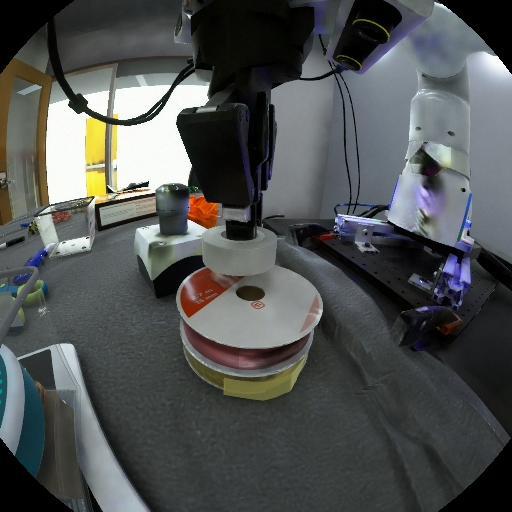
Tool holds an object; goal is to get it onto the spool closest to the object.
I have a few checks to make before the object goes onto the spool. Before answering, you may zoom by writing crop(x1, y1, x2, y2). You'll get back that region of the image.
crop(70, 170, 370, 470)
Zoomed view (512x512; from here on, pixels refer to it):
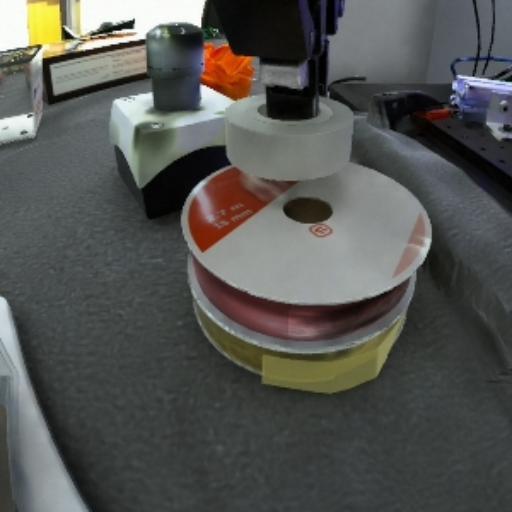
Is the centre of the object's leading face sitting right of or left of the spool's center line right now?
left
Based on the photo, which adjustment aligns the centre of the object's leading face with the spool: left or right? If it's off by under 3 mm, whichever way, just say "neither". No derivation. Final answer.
right
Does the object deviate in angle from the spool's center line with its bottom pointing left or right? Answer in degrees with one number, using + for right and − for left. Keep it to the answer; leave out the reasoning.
+2
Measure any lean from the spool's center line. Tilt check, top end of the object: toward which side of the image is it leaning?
Left
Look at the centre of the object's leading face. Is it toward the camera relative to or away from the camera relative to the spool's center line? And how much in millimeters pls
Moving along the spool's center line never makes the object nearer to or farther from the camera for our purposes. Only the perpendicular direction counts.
away, 25.1 mm
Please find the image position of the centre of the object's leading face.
[288, 151]
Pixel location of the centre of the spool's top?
[307, 208]
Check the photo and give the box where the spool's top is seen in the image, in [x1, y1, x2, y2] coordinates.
[180, 154, 431, 303]
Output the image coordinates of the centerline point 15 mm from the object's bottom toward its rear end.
[289, 118]
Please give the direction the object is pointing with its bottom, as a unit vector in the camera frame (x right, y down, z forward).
[-0.05, 0.91, 0.41]
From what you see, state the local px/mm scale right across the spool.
2.5
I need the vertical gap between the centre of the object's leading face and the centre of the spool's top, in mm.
12.7 mm
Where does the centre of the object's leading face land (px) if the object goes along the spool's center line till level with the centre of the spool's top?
[287, 176]
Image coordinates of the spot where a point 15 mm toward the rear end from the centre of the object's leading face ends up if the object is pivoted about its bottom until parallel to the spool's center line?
[290, 119]
